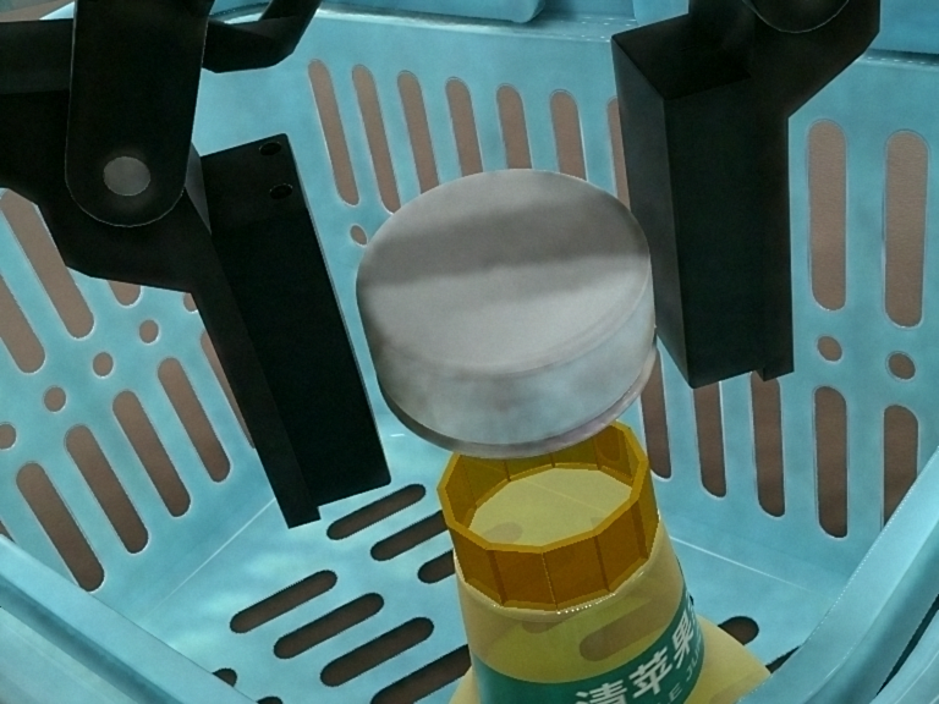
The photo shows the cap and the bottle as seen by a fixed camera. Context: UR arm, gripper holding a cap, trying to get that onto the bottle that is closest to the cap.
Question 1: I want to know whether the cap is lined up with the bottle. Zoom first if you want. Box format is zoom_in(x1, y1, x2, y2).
zoom_in(320, 130, 890, 700)
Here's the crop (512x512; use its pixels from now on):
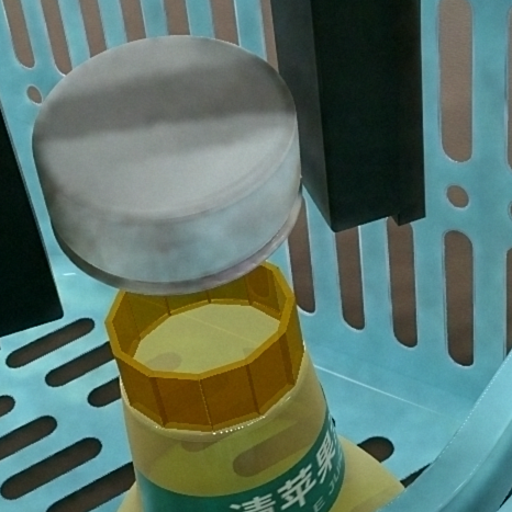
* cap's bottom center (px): (174, 196)
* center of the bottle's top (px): (198, 309)
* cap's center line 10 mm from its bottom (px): (166, 150)
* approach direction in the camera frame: [0.22, 0.79, 0.57]
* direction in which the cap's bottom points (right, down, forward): [0.14, 0.67, 0.73]
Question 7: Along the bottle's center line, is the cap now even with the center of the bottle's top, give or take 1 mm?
no
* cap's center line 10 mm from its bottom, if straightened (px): (161, 143)
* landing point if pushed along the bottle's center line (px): (206, 324)
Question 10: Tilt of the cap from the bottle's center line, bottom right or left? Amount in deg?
left, 3°
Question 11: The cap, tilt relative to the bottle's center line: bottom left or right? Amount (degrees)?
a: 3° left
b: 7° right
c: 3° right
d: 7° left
a
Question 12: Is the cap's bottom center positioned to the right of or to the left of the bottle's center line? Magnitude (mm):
right, 0.7 mm
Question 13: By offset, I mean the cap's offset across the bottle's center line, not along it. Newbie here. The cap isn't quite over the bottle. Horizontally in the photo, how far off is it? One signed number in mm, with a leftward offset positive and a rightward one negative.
-0.7 mm
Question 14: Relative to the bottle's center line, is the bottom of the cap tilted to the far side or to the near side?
far side
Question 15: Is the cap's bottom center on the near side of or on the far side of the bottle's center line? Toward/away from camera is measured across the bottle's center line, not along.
near side
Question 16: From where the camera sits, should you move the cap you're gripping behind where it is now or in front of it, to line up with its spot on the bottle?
Behind
